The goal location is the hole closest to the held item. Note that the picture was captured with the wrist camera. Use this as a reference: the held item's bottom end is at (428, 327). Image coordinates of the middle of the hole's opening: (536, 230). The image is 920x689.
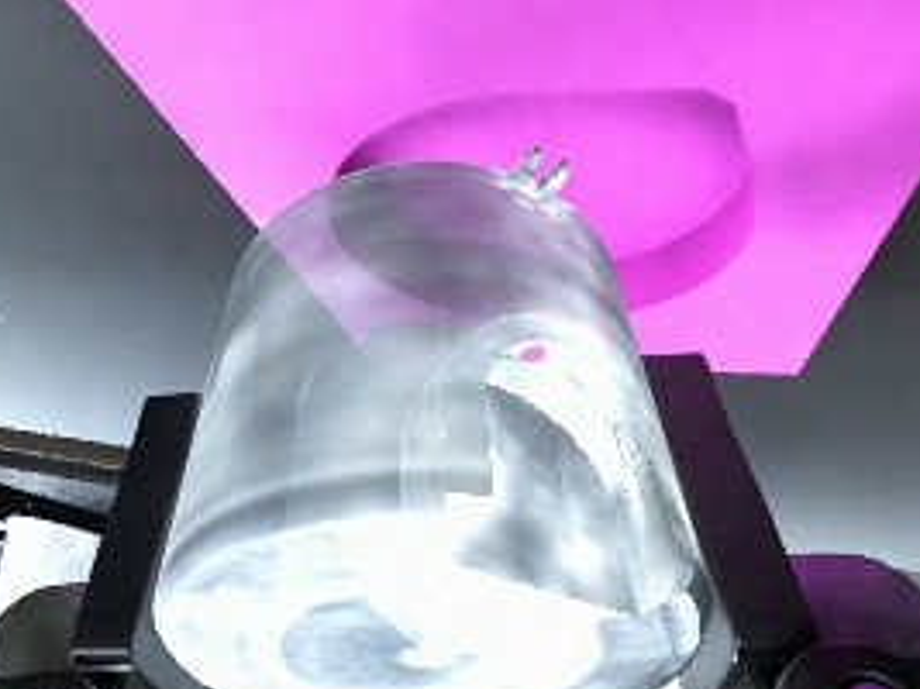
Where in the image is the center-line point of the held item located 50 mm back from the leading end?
(438, 646)

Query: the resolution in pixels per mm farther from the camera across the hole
3.7

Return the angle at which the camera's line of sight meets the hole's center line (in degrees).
59 deg

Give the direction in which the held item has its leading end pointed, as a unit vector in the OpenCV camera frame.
[0.03, -0.75, 0.66]

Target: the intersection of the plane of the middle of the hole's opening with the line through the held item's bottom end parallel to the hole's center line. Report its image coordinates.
(440, 238)

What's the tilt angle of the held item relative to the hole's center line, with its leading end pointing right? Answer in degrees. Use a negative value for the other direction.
-8

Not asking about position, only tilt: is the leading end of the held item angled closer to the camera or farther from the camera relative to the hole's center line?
farther

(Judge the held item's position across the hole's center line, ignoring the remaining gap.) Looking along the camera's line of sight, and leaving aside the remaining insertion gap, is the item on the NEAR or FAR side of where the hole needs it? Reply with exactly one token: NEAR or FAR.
FAR

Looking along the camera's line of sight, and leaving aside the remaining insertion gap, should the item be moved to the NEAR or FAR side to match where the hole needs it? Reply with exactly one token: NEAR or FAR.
NEAR
